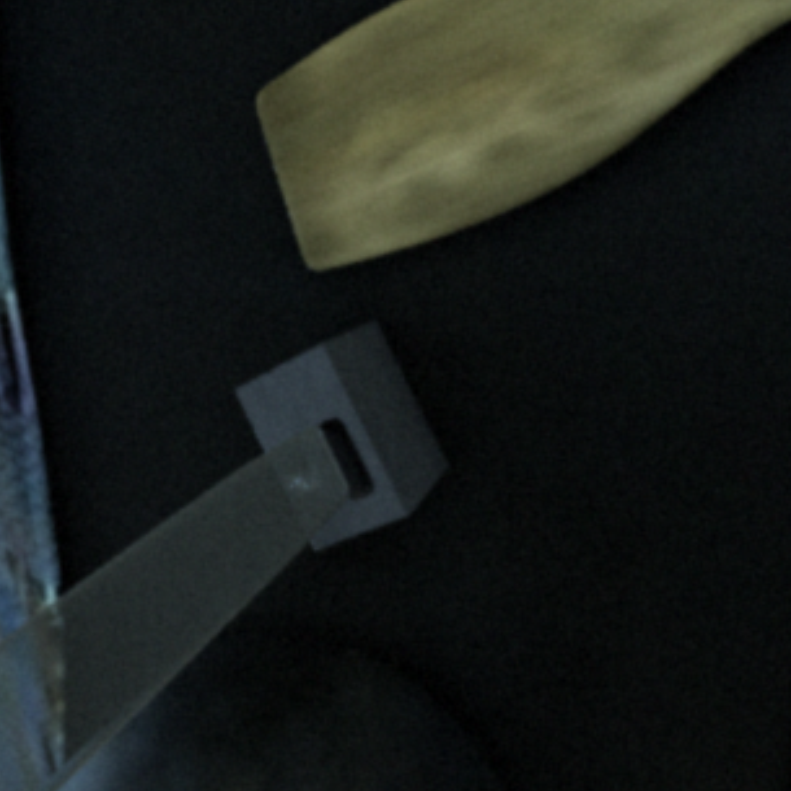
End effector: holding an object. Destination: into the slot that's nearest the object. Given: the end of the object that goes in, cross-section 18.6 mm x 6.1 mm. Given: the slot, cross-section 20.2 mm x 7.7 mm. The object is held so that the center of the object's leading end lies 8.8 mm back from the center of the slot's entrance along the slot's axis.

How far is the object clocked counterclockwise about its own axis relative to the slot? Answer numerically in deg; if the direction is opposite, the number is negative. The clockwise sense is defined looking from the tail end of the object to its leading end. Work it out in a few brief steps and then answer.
Across its leading end, its midline runs from (310, 427) to (343, 498)
Matched to the slot, that would run from (309, 427) to (344, 498)
So it's rolled about 1° clockwise
So: -1
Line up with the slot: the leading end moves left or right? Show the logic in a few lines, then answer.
Leading end at (326, 462), slot at (344, 459)
Gap along the axis ≈ 8.8 mm
Pushed straight in, it lands at (339, 453)
Its miss has a component of 5.4 px left
Scale that way ≈ 4.22 px/mm
Offset = 5.4 / 4.22 = 1.3 mm
So: Right
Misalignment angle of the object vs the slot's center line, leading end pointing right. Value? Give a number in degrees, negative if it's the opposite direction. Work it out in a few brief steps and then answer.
Leading end at (326, 462)
50 mm back along its center line: (250, 523)
If it were straight, that would be at (232, 537)
The difference has a component of 17.6 px right
At about 5.37 px/mm, that's 17.6 / 5.37 = 3.3 mm
Its tail end leans asin(3.3 / 50) = 4° that way, so its leading end points left
So: -4
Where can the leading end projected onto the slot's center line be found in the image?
(332, 469)
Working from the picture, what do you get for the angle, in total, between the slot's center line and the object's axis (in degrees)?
5°
